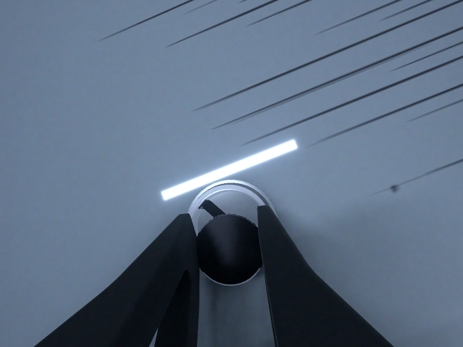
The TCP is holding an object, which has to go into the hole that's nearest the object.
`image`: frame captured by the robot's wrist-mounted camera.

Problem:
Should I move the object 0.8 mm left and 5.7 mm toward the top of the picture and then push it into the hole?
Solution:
Yes. It's already straight, so go ahead.
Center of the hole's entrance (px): (228, 227)
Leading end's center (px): (230, 247)
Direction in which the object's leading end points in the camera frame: [0.11, 0.10, 0.99]
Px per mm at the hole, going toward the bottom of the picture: 3.4

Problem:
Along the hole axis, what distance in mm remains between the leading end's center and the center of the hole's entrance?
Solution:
Unclear from nearly end-on: probably 0 to 6 mm. A side view would settle it.
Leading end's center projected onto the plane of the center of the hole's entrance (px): (231, 247)
